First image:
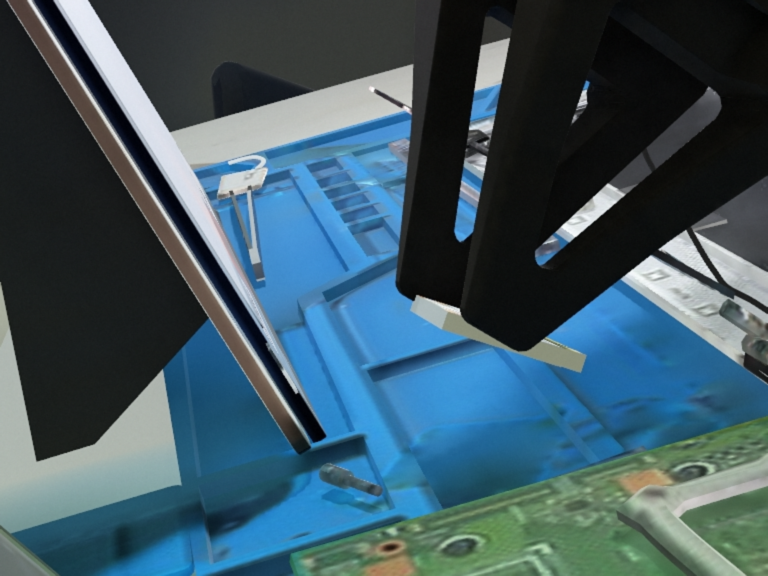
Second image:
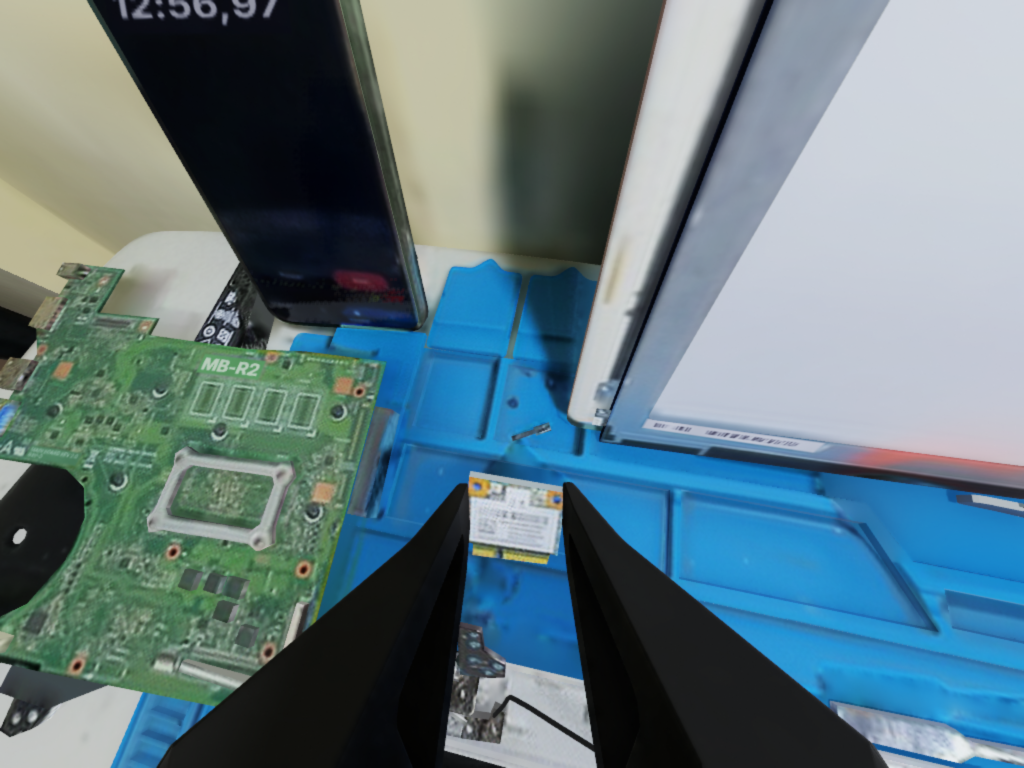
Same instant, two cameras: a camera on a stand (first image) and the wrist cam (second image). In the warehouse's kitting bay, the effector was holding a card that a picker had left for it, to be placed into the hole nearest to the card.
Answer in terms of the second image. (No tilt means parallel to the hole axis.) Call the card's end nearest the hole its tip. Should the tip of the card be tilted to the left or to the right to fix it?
The tip should be tilted to the right.
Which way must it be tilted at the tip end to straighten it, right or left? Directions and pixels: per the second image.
right
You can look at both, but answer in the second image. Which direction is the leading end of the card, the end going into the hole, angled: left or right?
left
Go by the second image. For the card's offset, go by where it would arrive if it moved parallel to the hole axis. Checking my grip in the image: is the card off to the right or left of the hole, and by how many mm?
Left, 2 mm
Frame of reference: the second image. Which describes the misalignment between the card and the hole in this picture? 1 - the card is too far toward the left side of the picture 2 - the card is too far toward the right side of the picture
1
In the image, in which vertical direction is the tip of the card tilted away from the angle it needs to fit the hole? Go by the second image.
Up
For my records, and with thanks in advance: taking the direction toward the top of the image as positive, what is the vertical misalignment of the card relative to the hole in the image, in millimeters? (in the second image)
-4 mm
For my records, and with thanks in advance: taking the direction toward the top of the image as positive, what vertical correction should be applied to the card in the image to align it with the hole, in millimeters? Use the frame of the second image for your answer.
+4 mm
